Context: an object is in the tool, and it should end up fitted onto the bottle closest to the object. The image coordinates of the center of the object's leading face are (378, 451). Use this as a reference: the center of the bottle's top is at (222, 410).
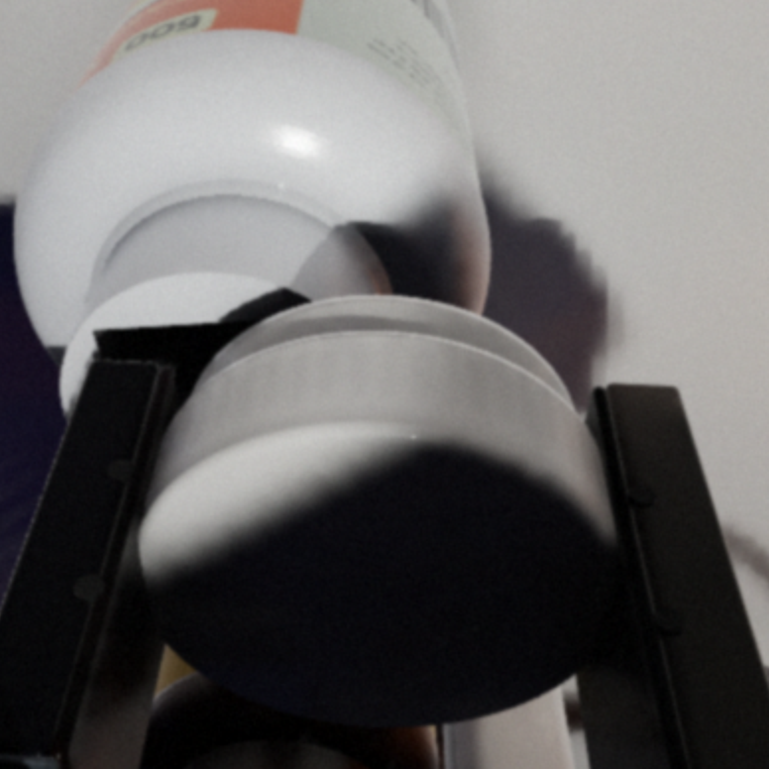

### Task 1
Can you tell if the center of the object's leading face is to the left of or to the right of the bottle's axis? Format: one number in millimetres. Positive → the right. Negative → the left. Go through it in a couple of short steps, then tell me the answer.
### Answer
Leading end at (378, 451), bottle at (222, 410)
Gap along the axis ≈ 4.8 mm
Pushed straight on, it lands at (378, 417)
Its miss has a component of 156.0 px to the right
Scale that way ≈ 10.27 px/mm
Offset = 156.0 / 10.27 = 15.2 mm
Answer: 15.2

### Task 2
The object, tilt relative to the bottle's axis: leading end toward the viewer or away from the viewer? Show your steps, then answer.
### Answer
Leading end at (378, 451)
10 mm back along its center line: (375, 535)
If it were straight, that would be at (377, 531)
The difference has a component of 4.8 px away from the viewer
At about 8.14 px/mm, that's 4.8 / 8.14 = 0.6 mm
Its back end leans asin(0.6 / 10) = 3° that way, so its leading end points toward the viewer
Answer: toward

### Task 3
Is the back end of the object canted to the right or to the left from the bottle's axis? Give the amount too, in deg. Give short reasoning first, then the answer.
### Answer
Leading end at (378, 451)
10 mm back along its center line: (375, 535)
If it were straight, that would be at (377, 531)
The difference has a component of 1.6 px to the left
At about 11.75 px/mm, that's 1.6 / 11.75 = 0.1 mm
Its back end leans asin(0.1 / 10) = 1° that way, so its leading end points to the right
Answer: left, 1°
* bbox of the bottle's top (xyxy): [58, 272, 387, 524]
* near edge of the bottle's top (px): (228, 272)
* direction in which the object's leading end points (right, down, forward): [0.08, -0.65, 0.76]
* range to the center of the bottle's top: 9.6 cm
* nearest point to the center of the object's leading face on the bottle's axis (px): (215, 444)
